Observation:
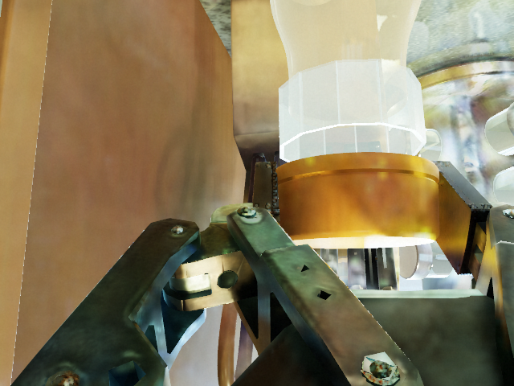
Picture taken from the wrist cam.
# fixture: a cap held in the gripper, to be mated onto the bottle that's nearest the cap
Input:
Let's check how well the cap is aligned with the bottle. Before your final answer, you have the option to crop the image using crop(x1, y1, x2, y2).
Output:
crop(250, 20, 510, 280)
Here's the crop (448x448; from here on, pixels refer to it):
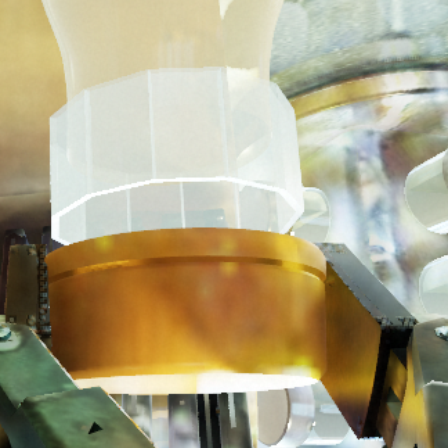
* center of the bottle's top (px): (172, 226)
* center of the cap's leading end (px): (176, 263)
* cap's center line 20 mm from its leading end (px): (179, 366)
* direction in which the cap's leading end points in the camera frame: [0.01, -0.98, 0.19]
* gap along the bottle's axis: 6.6 mm
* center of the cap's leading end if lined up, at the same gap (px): (174, 258)
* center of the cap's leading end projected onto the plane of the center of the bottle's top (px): (174, 231)
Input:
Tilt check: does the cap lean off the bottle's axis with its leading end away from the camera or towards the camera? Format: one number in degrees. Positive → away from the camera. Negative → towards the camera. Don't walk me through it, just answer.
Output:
-3
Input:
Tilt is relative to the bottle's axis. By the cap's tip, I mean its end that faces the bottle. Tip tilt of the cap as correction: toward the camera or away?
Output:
As correction, the tip should be tilted 3° away from the camera.
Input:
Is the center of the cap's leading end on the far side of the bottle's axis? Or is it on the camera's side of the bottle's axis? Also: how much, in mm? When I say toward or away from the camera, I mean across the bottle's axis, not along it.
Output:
far side, 3.3 mm
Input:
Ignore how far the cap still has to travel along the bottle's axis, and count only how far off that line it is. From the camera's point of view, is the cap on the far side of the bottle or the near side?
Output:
The far side
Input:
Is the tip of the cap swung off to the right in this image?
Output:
Yes.
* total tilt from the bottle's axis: 4°
